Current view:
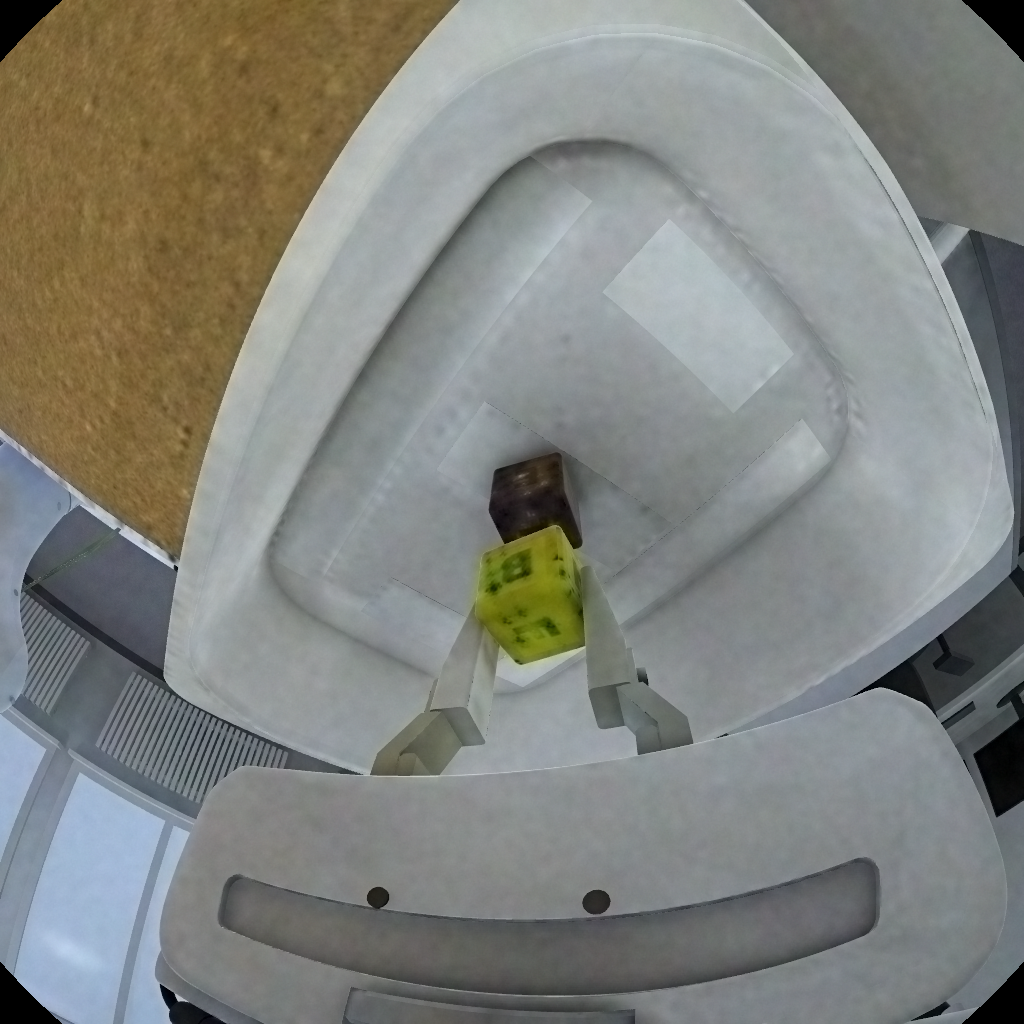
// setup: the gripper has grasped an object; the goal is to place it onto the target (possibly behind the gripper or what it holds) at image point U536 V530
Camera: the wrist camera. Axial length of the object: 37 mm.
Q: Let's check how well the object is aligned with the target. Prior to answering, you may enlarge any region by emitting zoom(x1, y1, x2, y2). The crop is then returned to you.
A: zoom(410, 450, 660, 700)
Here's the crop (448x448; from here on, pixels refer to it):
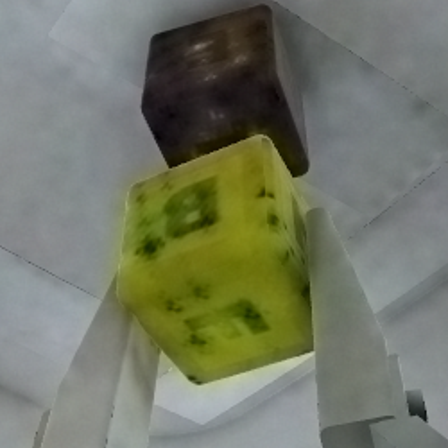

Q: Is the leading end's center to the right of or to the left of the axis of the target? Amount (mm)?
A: 0.2 mm right

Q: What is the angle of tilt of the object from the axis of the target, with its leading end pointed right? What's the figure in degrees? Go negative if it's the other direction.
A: -1

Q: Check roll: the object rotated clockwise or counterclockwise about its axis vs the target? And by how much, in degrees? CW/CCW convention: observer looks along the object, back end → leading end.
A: 8 deg counterclockwise

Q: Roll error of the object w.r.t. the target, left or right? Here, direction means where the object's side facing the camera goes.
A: left

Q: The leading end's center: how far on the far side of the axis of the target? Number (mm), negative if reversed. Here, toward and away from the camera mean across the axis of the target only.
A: 0.2

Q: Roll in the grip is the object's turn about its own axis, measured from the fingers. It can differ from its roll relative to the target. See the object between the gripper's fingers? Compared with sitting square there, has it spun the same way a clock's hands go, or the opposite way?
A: It has spun the opposite way to a clock's hands, by 11°.

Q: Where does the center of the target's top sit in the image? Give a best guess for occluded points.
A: [227, 144]

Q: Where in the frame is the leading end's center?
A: [228, 207]

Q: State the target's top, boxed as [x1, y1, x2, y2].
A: [139, 74, 309, 206]

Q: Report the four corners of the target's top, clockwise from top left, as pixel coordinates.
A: [139, 110], [273, 74], [309, 177], [186, 206]

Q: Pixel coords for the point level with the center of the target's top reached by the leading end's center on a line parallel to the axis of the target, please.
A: [228, 145]

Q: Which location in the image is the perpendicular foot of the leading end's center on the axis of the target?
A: [227, 206]

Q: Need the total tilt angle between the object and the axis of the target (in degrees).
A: 2
